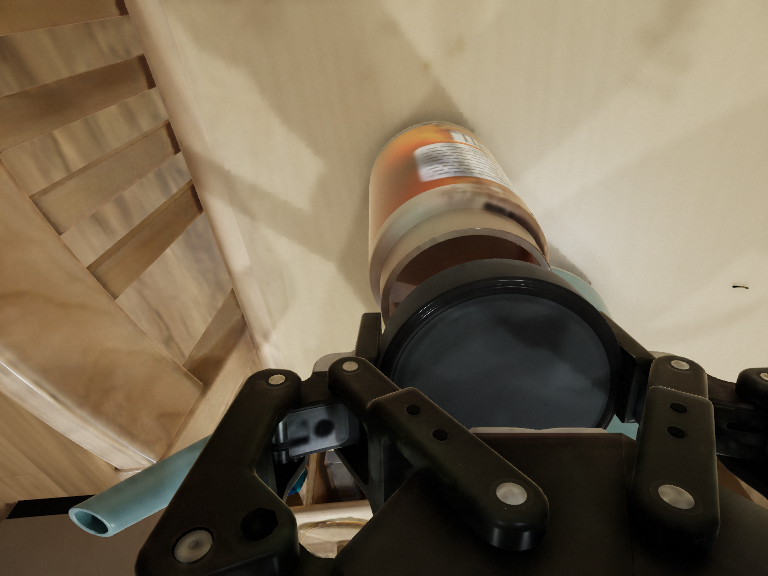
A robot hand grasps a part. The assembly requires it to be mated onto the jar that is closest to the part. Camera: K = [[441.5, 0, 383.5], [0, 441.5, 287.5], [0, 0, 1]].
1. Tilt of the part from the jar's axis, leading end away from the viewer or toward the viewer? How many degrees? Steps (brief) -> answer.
Leading end at [487, 364]
10 mm back along its center line: [494, 380]
If it were straight, that would be at [494, 386]
The difference has a component of 5.4 px toward the viewer
At about 2.15 px/mm, that's 5.4 / 2.15 = 2.5 mm
Its back end leans asin(2.5 / 10) = 14° that way, so its leading end points away from the viewer
Final answer: away, 14°
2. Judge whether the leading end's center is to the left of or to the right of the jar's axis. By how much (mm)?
right, 1.0 mm
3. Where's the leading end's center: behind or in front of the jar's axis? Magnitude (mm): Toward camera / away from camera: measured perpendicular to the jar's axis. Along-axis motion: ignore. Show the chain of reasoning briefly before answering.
Leading end at [487, 364], jar at [467, 305]
Gap along the axis ≈ 28.0 mm
Pushed straight on, it lands at [472, 312]
Its miss has a component of 8.6 px away from the viewer
Scale that way ≈ 2.02 px/mm
Offset = 8.6 / 2.02 = 4.3 mm
Final answer: behind, 4.3 mm
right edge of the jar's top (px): [555, 280]
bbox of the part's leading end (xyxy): [377, 258, 599, 453]
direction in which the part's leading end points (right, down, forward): [0.01, -0.35, 0.94]
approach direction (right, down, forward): [-0.02, -0.57, 0.82]
